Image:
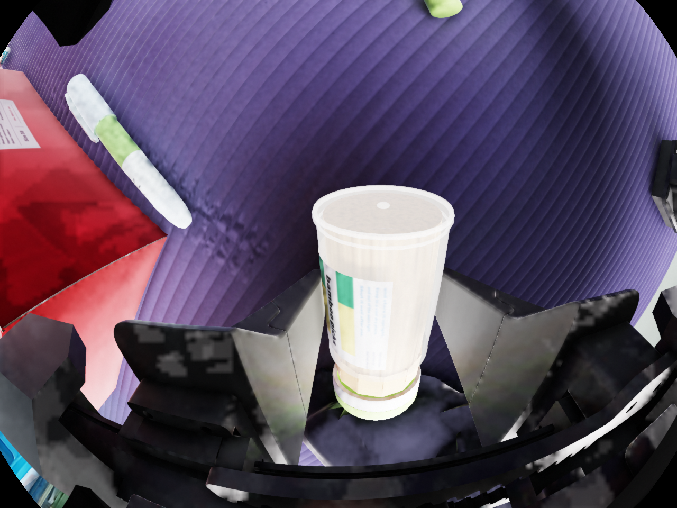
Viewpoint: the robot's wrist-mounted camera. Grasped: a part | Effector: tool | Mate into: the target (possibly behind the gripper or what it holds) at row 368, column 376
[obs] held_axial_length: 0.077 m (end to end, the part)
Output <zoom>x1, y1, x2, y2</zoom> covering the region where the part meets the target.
<zoom>210, 160, 540, 490</zoom>
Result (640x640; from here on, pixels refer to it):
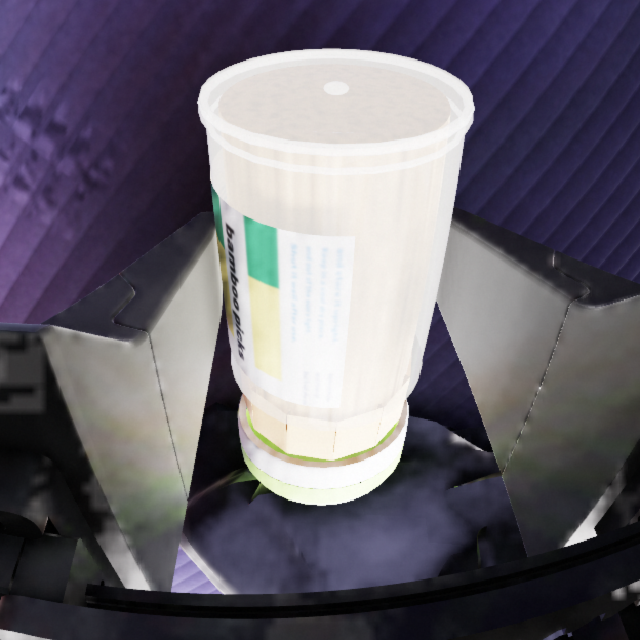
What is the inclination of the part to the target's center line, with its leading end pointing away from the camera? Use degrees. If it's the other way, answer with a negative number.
11.6
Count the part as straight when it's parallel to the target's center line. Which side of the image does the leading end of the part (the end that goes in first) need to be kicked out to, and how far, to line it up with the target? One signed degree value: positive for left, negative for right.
-1.5°
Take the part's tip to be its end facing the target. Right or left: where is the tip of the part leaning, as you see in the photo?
left
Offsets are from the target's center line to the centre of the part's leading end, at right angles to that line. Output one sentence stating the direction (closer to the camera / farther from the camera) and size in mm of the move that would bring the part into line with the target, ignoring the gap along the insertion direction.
Move it 5.3 mm farther from the camera.
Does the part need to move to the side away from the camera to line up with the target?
Yes
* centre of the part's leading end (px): (324, 391)
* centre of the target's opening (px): (323, 405)
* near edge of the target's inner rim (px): (321, 462)
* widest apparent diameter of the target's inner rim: 153 px
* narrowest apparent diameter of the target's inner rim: 101 px
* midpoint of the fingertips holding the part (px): (315, 231)
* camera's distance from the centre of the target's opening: 14.2 cm
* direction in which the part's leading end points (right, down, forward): [0.06, 0.87, 0.50]
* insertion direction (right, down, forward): [0.06, 0.95, 0.31]
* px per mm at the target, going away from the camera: 2.5
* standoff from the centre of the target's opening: 9.4 mm
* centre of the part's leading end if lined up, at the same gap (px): (324, 378)
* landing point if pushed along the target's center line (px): (323, 418)
